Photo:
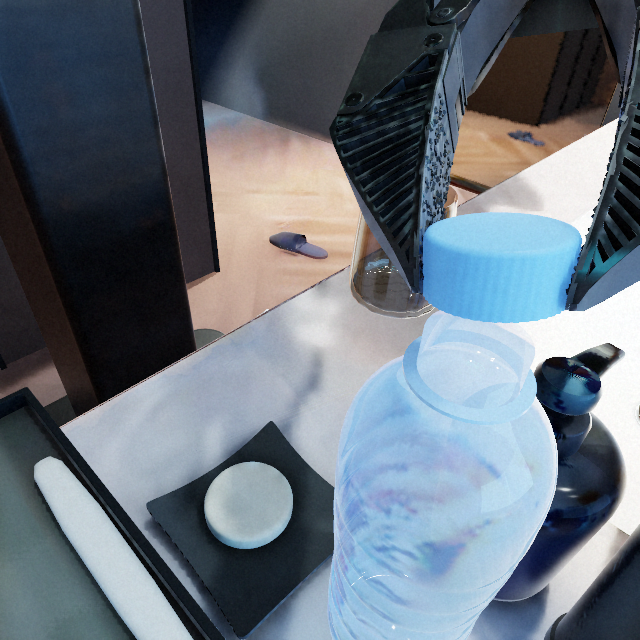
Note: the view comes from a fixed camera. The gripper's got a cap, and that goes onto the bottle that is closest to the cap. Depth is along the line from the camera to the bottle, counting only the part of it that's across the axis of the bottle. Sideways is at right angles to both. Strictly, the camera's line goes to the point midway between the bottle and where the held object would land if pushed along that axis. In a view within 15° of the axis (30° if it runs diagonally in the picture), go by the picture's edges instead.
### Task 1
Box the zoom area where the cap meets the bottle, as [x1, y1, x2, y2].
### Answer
[390, 200, 610, 420]
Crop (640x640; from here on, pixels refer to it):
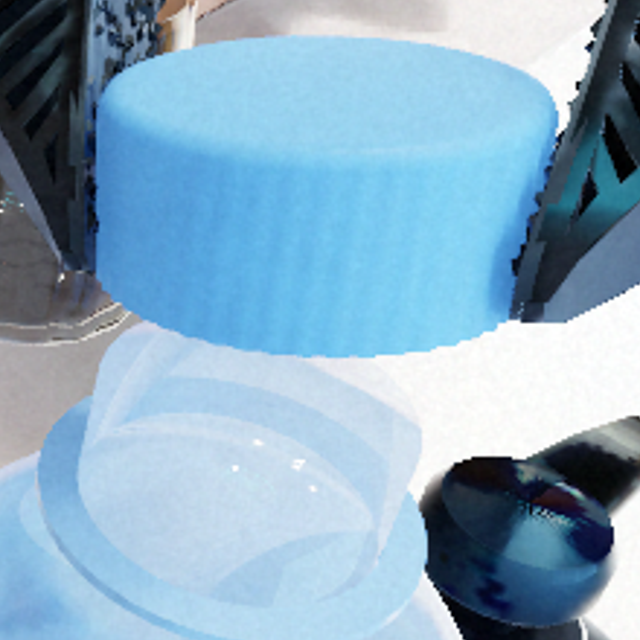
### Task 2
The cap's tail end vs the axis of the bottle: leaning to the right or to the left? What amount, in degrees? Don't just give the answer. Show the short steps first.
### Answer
Leading end at (303, 267)
10 mm back along its center line: (314, 138)
If it were straight, that would be at (339, 149)
The difference has a component of 28.3 px to the left
At about 14.92 px/mm, that's 28.3 / 14.92 = 1.9 mm
Its tail end leans asin(1.9 / 10) = 11° that way, so its leading end points to the right
=> 11 degrees left
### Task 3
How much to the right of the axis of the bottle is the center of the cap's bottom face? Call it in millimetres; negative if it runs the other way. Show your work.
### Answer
Leading end at (303, 267), bottle at (257, 402)
Gap along the axis ≈ 12.9 mm
Pushed straight on, it lands at (261, 400)
Its miss has a component of 3.5 px to the right
Scale that way ≈ 13.18 px/mm
Offset = 3.5 / 13.18 = 0.3 mm
=> 0.3
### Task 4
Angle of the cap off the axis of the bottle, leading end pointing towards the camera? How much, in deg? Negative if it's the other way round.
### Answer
8
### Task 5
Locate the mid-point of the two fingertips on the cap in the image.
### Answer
(281, 351)
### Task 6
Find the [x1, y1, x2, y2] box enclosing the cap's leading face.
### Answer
[95, 197, 529, 358]
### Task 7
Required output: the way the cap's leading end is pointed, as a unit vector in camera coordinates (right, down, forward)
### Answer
[0.08, 0.90, 0.43]
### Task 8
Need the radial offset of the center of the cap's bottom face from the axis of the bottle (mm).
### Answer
0.4
